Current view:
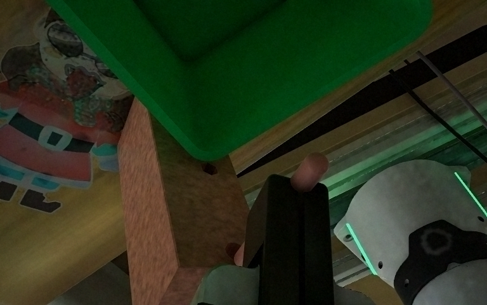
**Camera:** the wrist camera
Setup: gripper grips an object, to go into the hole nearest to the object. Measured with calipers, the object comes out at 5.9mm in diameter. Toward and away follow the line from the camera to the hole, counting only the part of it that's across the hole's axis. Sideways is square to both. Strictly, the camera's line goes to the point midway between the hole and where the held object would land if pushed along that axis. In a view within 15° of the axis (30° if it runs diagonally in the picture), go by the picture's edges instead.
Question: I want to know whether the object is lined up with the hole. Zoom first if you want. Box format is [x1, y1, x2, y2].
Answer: [190, 205, 290, 305]
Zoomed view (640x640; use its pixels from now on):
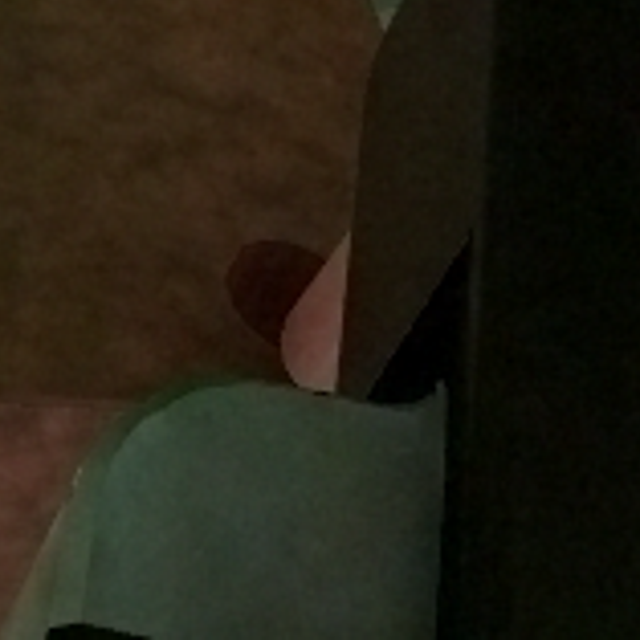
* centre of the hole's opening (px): [295, 298]
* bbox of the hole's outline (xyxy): [225, 240, 363, 358]
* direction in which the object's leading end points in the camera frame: [-0.28, 0.54, 0.79]
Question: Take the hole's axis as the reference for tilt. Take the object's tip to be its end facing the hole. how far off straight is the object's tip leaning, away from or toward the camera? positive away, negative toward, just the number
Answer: +22°
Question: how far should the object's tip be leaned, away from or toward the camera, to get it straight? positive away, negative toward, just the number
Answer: -22°
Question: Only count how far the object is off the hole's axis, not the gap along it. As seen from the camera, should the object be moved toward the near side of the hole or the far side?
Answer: far
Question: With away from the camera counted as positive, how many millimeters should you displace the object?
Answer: 4.5 mm
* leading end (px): [325, 358]
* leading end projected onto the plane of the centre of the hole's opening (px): [313, 377]
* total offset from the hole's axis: 5.5 mm
